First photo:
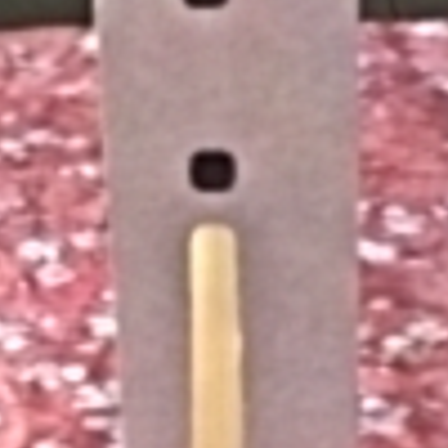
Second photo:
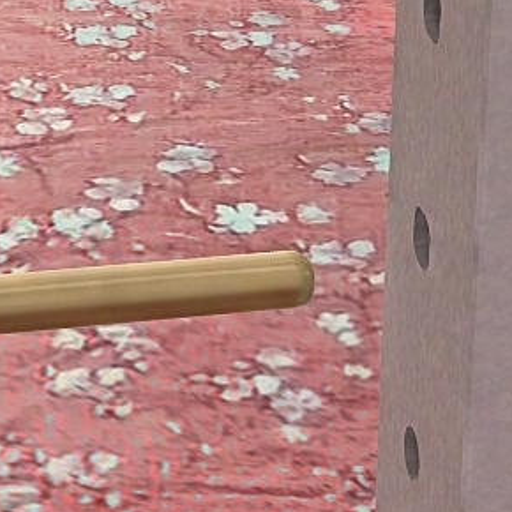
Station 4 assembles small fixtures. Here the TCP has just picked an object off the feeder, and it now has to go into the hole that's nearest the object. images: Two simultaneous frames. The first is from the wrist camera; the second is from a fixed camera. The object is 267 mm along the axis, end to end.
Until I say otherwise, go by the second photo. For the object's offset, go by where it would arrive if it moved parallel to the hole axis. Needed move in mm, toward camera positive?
1.8 mm
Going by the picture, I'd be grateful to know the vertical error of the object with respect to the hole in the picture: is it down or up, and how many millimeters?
Down, 3.9 mm
